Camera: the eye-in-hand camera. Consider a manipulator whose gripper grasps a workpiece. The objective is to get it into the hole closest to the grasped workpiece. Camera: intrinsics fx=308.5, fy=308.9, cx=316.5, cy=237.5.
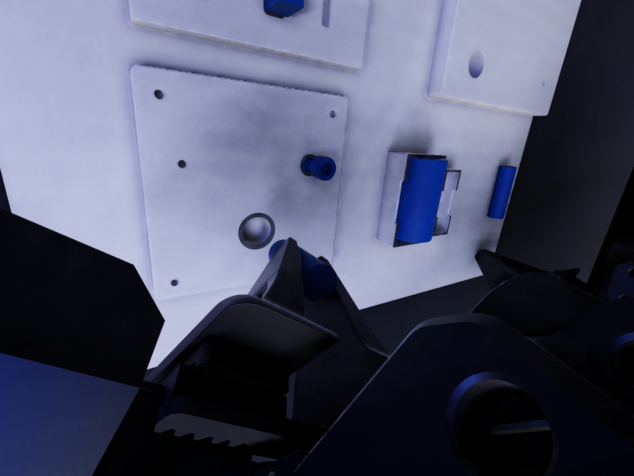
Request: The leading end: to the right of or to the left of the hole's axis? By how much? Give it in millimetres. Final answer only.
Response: 7.0 mm right
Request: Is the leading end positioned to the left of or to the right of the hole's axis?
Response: Right
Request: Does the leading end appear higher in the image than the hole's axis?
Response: No
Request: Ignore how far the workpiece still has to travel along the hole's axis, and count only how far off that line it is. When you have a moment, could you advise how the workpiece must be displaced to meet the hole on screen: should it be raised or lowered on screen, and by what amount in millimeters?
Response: Raised, 8.3 mm
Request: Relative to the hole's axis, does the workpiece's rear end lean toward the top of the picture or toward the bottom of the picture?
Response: Up
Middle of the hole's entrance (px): (257, 231)
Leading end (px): (282, 253)
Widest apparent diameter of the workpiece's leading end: 30 px
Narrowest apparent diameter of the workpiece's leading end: 27 px
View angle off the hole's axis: 27°
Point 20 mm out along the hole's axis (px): (270, 242)
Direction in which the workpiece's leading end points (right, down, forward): [-0.41, -0.20, 0.89]
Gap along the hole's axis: 18.8 mm
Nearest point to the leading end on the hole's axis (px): (269, 242)
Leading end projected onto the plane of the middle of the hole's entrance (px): (269, 242)
